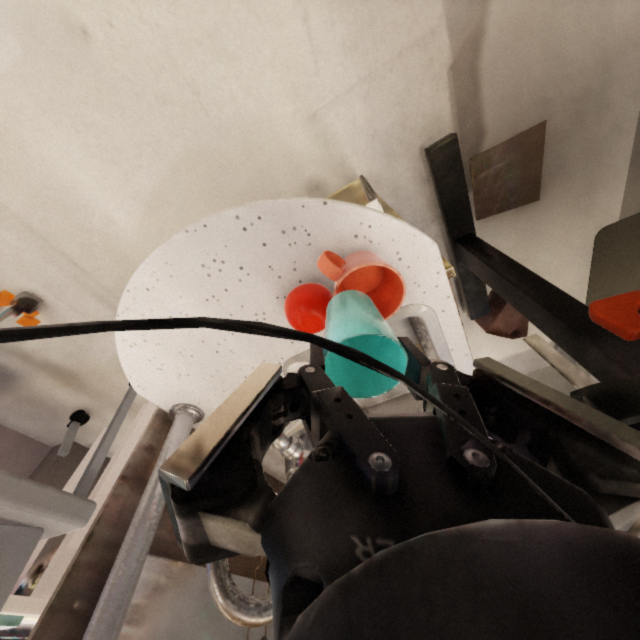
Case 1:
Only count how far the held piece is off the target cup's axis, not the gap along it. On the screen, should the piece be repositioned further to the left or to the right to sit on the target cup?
It should be repositioned further to the right.

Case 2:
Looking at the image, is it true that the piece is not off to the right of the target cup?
Yes

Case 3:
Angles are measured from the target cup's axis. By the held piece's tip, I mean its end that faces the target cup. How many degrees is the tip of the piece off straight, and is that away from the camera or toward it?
5°, away from the camera

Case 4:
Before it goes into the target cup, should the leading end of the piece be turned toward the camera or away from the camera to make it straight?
toward

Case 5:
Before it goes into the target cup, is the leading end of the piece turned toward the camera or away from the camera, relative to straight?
away
